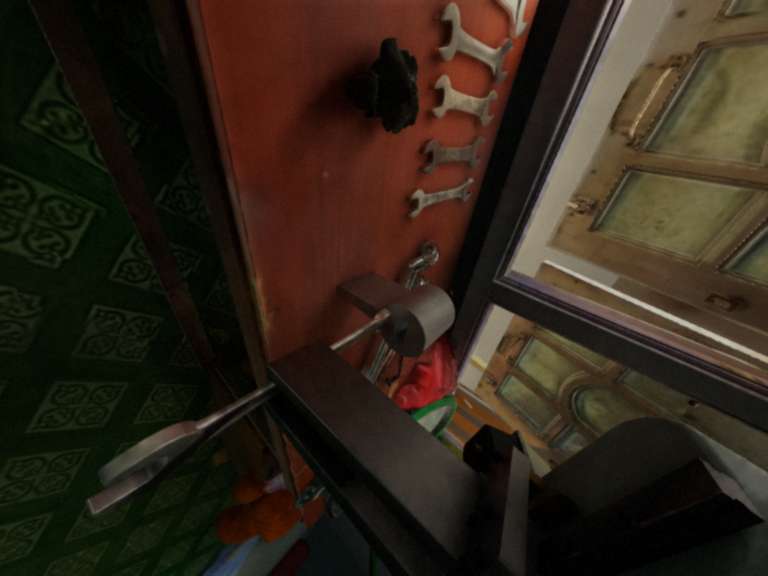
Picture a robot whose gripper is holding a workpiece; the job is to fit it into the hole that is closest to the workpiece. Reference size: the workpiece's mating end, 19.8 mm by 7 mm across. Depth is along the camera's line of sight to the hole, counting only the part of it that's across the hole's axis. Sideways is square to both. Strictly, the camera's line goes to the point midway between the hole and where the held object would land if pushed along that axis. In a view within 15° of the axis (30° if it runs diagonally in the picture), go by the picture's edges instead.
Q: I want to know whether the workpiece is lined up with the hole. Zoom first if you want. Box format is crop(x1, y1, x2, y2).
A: crop(300, 240, 440, 380)
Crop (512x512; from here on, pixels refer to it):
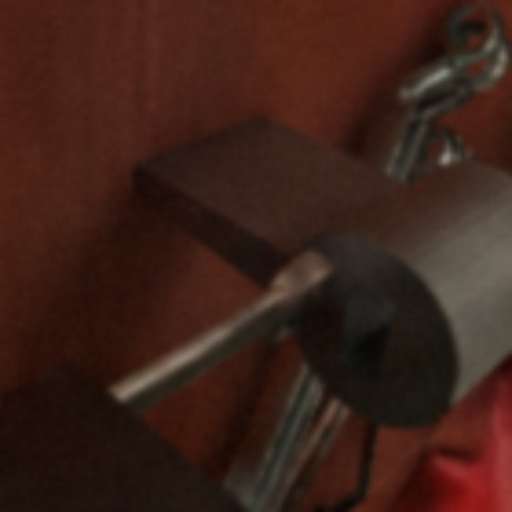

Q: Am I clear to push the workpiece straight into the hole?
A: No. Swing the workpiece's rear end 13° away from the camera, pivoting on its leading end. Turn it 16° counterclockwise, as seen from its rear end. Move the workpiece 14 mm down in the image and 1 mm towards the camera. Then push it straight in.

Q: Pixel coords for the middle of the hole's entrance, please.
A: (365, 332)

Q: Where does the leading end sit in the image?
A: (317, 281)

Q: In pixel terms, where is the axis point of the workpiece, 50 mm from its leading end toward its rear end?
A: (165, 376)

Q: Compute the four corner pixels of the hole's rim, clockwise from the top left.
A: (353, 275), (395, 301), (375, 388), (336, 361)

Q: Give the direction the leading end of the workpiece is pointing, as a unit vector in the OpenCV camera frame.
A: [0.51, -0.21, 0.83]

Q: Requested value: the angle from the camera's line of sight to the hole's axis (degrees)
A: 48°

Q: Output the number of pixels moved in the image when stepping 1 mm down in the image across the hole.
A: 4.9

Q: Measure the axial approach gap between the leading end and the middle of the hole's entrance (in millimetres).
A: 2 mm

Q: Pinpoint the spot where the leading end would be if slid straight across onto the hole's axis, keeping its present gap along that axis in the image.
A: (359, 336)

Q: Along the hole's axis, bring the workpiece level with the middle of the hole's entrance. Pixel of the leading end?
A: (323, 278)
